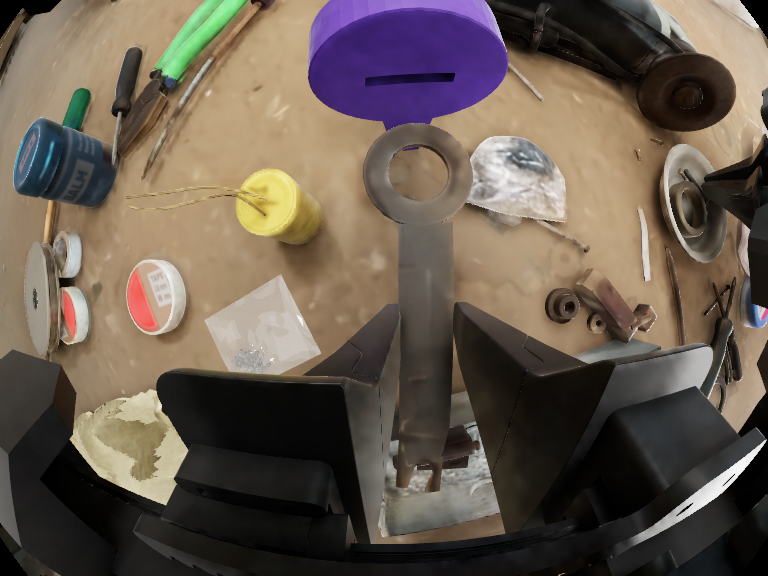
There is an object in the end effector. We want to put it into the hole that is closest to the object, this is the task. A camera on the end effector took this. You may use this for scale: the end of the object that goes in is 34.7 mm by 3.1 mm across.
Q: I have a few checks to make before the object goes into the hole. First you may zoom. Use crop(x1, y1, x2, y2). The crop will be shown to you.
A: crop(150, 0, 620, 470)
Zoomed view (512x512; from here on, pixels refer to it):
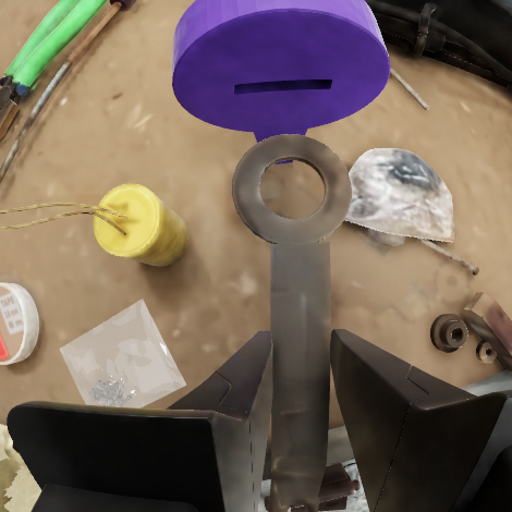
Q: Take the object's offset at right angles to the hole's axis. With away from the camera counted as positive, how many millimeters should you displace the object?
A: 8.7 mm
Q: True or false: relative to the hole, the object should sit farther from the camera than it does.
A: True
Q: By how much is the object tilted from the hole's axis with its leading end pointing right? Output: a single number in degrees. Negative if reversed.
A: 4.1
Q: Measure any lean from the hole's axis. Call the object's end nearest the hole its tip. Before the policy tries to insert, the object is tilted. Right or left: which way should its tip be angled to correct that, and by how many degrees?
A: Left, 4.1 degrees
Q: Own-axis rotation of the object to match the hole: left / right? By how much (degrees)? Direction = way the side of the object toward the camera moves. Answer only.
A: Left, 0.9°
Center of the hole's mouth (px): (283, 85)
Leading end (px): (290, 135)
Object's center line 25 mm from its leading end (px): (292, 203)
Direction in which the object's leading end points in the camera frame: [-0.01, -1.00, -0.05]
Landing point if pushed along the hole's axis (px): (281, 73)
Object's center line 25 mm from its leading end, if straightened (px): (298, 203)
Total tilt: 4.1°
